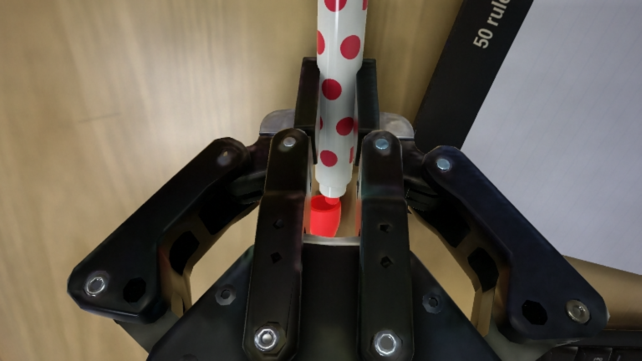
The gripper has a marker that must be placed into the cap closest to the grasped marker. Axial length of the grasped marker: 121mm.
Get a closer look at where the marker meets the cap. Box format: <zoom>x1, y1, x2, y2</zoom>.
<zoom>270, 110, 390, 230</zoom>
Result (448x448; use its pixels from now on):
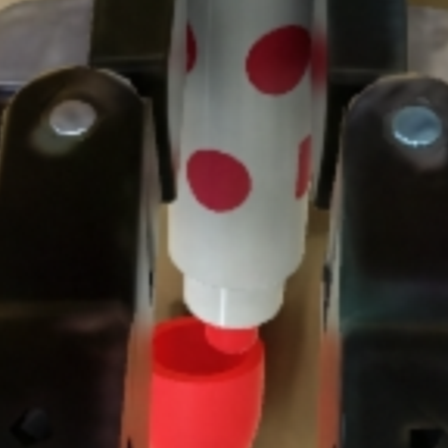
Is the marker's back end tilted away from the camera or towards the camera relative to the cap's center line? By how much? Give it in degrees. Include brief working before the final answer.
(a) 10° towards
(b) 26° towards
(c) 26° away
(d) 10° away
If it were straight, the marker would be seen about 59° from end-on
It's seen about 49° from end-on
Its back end leans 59 - 49 = 10° towards the camera, so its leading end points away from the camera
Answer: a
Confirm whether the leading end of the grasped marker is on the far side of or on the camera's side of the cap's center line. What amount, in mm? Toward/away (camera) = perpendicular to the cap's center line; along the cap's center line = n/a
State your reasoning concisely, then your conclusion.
Leading end at [231, 341], cap at [199, 348]
Gap along the axis ≈ 2.6 mm
Pushed straight in, it lands at [230, 358]
Its miss has a component of 9.6 px towards the camera
Scale that way ≈ 3.92 px/mm
Offset = 9.6 / 3.92 = 2.4 mm
Answer: camera's side, 2.4 mm
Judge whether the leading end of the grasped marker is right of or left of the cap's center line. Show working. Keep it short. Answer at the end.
Leading end at [231, 341], cap at [199, 348]
Gap along the axis ≈ 2.6 mm
Pushed straight in, it lands at [230, 358]
Its miss has a component of 31.1 px right
Scale that way ≈ 7.48 px/mm
Offset = 31.1 / 7.48 = 4.2 mm
Answer: right
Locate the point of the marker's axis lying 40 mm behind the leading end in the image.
[245, 72]
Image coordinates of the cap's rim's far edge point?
[200, 323]
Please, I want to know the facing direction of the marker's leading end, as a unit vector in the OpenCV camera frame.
[-0.02, 0.80, 0.61]
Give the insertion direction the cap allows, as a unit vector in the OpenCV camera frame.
[-0.01, 0.89, 0.46]
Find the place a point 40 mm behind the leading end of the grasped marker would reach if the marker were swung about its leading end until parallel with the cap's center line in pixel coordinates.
[238, 48]
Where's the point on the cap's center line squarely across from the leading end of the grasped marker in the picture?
[199, 331]
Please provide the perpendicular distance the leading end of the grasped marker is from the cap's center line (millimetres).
4.8 mm
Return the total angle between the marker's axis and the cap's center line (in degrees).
10°
